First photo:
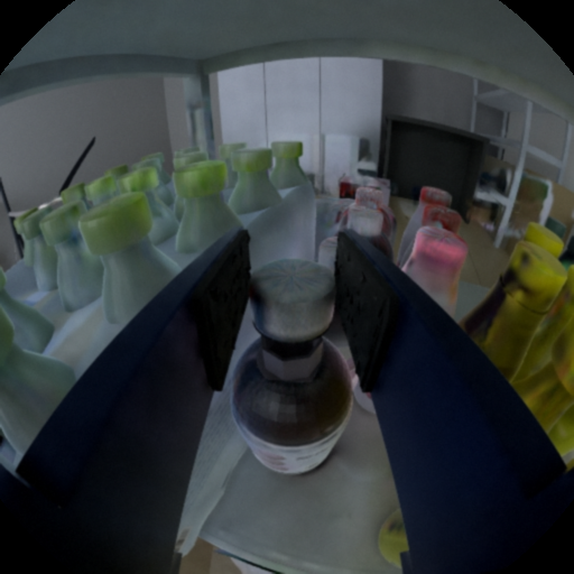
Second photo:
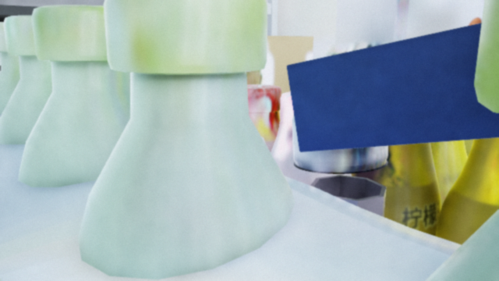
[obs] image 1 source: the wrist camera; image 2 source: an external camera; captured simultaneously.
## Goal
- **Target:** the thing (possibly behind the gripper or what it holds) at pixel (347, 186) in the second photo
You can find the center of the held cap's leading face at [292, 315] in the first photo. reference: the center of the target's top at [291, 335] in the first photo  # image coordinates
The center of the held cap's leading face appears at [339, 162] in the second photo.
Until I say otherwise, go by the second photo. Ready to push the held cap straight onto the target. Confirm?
Not yet. Swing the held cap's top 4° right and 2° to the near side, pivoting on its leading end. Move the held cap 3 mm right and 2 mm to the near side. Then guide it straight on.
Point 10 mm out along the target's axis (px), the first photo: [290, 318]
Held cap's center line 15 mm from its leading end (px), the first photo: [292, 283]
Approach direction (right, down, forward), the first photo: [0.02, 0.78, 0.62]
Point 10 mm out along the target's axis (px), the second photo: [349, 158]
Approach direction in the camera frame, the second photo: [0.00, 0.97, 0.23]
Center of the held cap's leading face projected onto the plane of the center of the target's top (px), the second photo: [338, 184]
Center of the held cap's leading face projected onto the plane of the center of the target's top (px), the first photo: [292, 328]
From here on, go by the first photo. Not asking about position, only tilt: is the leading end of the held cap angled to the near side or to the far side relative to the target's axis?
Near side
